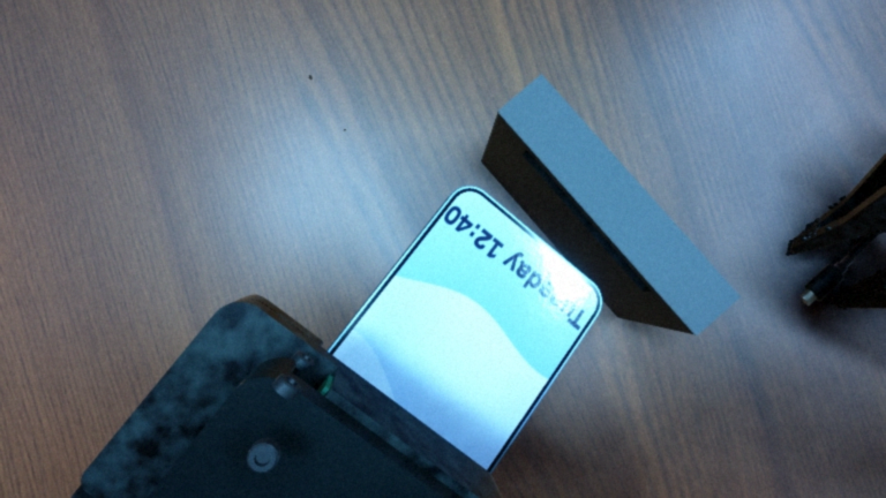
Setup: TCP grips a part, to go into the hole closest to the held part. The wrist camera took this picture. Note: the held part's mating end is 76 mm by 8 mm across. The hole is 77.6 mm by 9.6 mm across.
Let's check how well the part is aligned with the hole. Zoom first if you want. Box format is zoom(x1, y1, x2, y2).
zoom(350, 0, 810, 460)
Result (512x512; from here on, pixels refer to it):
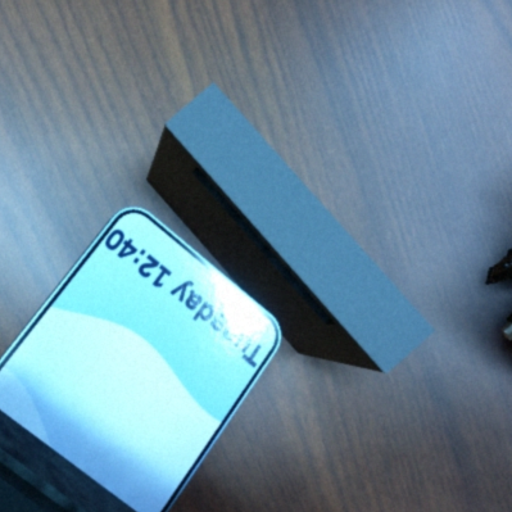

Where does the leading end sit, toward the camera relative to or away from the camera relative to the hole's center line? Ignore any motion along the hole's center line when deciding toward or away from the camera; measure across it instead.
toward

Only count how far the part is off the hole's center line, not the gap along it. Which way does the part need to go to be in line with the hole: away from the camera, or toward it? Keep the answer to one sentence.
It needs to go away from the camera.

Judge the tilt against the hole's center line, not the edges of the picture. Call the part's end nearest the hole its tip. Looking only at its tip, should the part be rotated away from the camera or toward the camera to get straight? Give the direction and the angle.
Toward the camera, 7°

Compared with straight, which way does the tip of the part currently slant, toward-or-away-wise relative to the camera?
Away from the camera

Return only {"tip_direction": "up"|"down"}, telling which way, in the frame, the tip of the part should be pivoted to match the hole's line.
{"tip_direction": "down"}

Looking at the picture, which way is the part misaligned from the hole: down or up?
Up

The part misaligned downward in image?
No

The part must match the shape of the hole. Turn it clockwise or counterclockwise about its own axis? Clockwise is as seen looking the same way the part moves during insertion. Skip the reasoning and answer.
counterclockwise

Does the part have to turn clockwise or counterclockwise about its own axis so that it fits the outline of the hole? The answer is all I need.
counterclockwise

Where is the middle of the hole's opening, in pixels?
(262, 246)

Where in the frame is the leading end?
(208, 265)

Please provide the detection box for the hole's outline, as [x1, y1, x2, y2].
[191, 165, 336, 325]

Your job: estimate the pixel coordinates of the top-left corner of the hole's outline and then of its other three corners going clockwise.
(196, 165), (336, 325), (325, 324), (191, 172)

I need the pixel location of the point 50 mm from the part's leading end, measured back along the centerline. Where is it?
(125, 378)

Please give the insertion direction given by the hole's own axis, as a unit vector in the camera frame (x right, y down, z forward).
[0.76, -0.65, 0.04]

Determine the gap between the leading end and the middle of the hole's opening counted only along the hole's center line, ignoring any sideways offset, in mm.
21.9 mm

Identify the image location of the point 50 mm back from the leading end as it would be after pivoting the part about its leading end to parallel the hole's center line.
(103, 356)

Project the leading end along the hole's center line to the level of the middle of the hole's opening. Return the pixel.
(253, 226)
